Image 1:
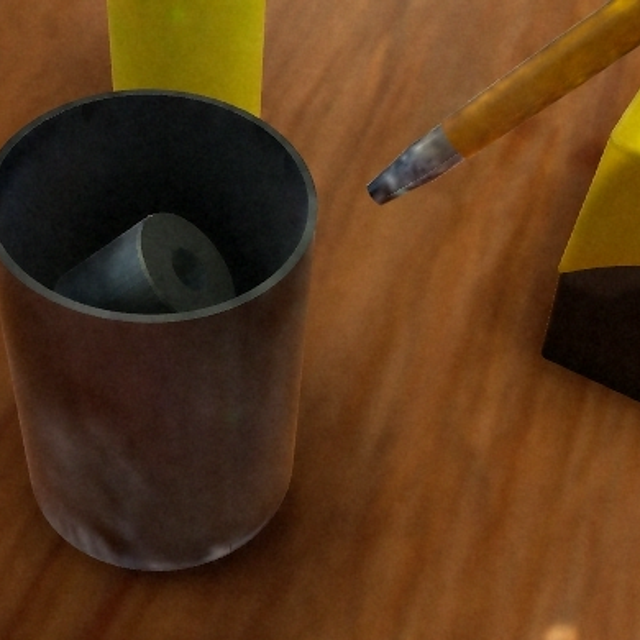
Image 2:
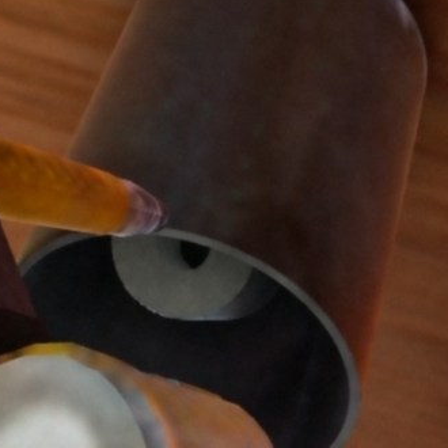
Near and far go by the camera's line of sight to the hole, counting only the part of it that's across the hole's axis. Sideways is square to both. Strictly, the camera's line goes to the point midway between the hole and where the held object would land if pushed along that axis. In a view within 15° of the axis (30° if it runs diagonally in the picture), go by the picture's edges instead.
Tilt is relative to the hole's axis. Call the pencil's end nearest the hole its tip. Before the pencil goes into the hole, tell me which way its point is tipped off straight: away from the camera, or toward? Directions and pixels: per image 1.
Toward
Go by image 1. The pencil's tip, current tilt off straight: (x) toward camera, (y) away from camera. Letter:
x
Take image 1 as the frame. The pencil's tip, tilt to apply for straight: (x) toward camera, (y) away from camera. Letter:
y
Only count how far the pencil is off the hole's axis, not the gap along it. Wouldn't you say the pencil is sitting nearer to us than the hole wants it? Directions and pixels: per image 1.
Yes
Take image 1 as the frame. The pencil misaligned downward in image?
Yes
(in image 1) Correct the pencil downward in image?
No
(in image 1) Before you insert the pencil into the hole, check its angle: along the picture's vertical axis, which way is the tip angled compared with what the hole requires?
Down
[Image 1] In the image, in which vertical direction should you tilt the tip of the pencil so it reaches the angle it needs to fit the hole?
Up
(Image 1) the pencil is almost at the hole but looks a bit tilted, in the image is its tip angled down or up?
its tip is angled down.
